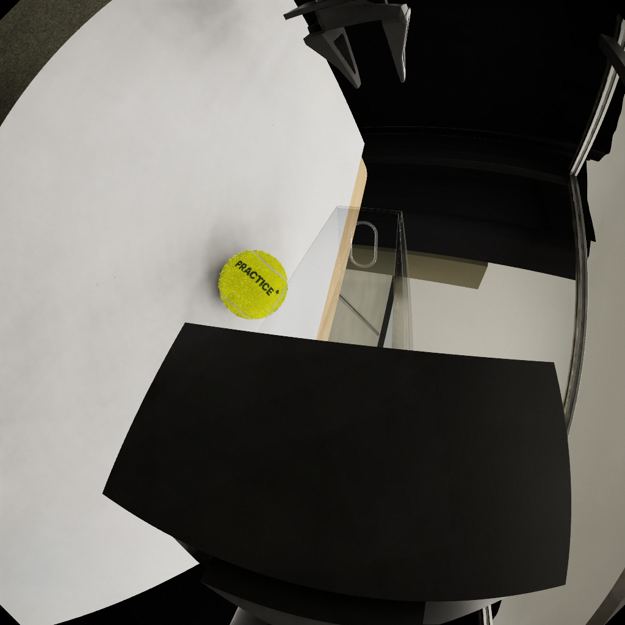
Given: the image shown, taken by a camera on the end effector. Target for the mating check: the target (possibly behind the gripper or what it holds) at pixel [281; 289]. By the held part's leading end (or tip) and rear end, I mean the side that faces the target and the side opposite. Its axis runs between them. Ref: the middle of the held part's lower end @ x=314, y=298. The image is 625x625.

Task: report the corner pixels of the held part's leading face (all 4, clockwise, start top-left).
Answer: x=337, y=204, x=339, y=277, x=274, y=462, x=238, y=361
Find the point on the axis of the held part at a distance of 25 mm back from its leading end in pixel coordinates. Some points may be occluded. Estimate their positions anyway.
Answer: x=343, y=300
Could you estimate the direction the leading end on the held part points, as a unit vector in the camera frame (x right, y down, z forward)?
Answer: [-0.97, -0.09, 0.23]
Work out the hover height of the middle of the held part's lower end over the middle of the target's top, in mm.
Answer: 33
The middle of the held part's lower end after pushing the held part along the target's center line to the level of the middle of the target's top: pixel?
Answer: x=282, y=292
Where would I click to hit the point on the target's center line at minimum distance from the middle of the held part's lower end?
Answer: x=313, y=295
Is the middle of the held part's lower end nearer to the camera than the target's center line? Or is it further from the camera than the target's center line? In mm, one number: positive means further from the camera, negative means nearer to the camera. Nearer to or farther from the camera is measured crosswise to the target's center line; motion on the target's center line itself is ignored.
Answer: 2
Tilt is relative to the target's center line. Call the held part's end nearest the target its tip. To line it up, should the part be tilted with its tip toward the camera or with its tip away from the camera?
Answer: Tilt it 13° with its tip away from the camera.
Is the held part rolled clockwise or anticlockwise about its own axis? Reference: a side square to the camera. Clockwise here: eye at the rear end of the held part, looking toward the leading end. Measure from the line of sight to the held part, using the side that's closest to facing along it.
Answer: Anticlockwise
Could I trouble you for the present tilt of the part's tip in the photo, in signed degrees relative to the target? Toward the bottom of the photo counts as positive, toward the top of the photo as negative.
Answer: +5°
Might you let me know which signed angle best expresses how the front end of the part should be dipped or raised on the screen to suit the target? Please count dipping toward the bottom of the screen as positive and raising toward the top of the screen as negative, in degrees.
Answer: -5°
